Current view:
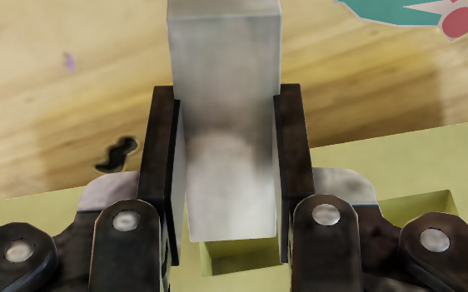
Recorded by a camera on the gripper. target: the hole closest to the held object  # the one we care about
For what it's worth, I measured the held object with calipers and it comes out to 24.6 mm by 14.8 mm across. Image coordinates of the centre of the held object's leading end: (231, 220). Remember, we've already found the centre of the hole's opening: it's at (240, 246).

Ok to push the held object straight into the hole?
No. Swing the held object's back end 10.5° left and 10.5° to the near side, pivoting on its leading end. Then push it straight in.

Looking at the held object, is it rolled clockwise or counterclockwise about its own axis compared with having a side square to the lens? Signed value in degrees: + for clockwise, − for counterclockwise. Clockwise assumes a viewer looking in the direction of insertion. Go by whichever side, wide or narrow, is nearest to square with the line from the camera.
-1.2

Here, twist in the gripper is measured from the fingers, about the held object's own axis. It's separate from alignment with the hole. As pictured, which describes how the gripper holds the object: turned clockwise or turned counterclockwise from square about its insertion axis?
It's held turned counterclockwise from square.

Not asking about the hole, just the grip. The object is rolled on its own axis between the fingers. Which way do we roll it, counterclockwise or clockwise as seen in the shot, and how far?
Clockwise, 2.8°
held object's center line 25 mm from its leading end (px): (229, 160)
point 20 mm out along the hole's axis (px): (230, 218)
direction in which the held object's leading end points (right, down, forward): [0.01, 0.78, 0.63]
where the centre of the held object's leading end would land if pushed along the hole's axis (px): (240, 246)
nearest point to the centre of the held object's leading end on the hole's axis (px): (231, 220)
